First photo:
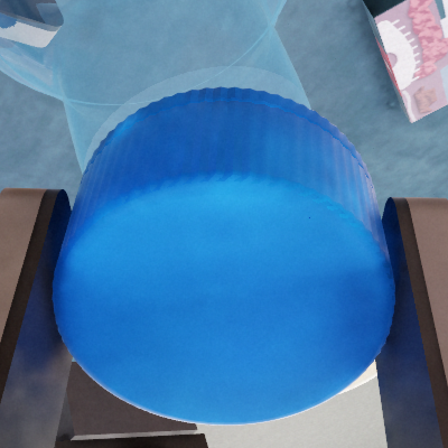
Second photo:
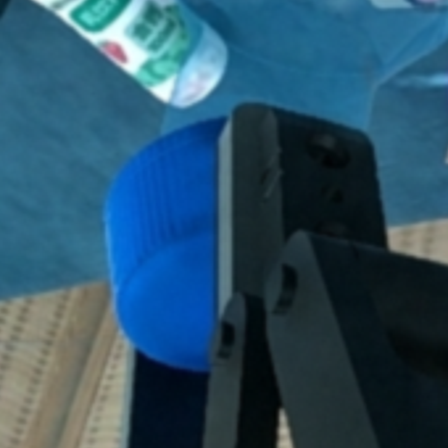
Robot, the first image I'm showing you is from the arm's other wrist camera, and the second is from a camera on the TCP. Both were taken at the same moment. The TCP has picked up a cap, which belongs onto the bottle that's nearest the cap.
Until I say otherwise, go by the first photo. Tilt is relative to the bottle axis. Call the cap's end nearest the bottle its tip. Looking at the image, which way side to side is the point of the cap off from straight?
Right

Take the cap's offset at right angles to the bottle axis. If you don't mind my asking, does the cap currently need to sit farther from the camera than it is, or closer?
closer

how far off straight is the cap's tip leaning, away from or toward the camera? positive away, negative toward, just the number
+22°

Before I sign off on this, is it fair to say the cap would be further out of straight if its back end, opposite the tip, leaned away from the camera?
No

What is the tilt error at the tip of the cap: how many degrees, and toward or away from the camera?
22° away from the camera
